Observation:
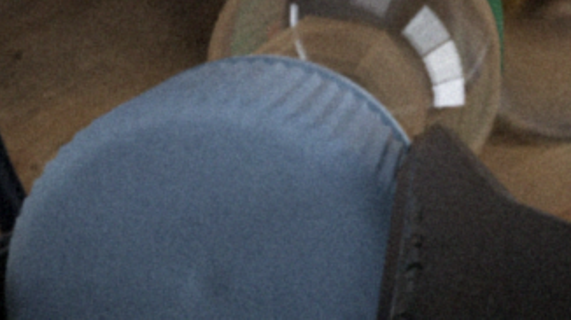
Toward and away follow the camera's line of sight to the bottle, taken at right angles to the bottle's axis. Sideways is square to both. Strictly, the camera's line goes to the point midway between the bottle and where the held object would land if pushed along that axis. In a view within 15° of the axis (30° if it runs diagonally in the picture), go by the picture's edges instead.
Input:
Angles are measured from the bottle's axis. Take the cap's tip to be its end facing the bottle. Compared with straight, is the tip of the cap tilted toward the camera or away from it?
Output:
The tip is tilted 5.8° away from the camera.

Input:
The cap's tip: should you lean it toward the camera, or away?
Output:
toward
